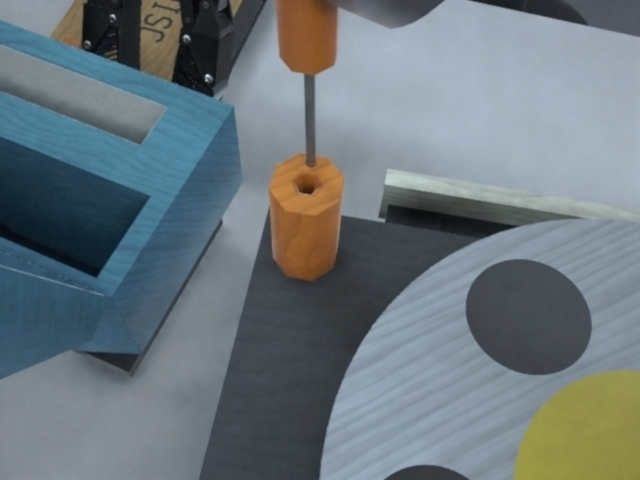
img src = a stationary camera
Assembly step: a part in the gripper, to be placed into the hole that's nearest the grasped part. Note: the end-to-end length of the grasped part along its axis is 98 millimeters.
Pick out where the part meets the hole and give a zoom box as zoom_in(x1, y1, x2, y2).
zoom_in(240, 70, 370, 200)
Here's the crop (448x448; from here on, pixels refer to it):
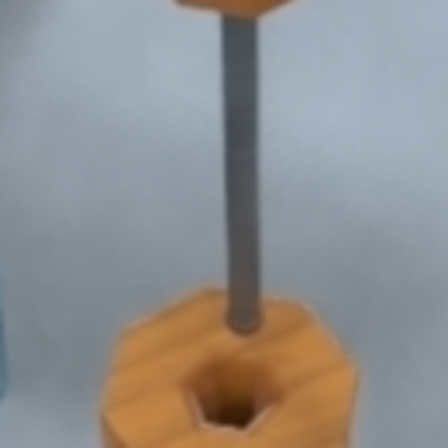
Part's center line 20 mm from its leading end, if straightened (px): (249, 187)
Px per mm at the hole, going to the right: 11.2
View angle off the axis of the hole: 33.9°
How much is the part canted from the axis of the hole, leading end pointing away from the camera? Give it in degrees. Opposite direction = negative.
0.6
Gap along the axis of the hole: 1 mm
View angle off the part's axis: 34.8°
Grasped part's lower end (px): (244, 328)
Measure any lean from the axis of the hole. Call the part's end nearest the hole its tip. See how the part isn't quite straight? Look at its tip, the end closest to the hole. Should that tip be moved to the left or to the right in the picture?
Left
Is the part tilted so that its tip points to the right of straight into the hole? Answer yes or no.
yes
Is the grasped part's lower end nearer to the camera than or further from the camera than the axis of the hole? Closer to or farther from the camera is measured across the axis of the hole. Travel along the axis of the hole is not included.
Further
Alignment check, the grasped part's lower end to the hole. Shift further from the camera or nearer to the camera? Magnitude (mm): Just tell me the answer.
Nearer, 6 mm
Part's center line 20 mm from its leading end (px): (242, 189)
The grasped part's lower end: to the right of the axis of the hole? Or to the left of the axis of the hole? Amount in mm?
Right, 1 mm
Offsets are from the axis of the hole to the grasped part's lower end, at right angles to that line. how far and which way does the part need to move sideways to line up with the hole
1 mm left
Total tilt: 1.6°
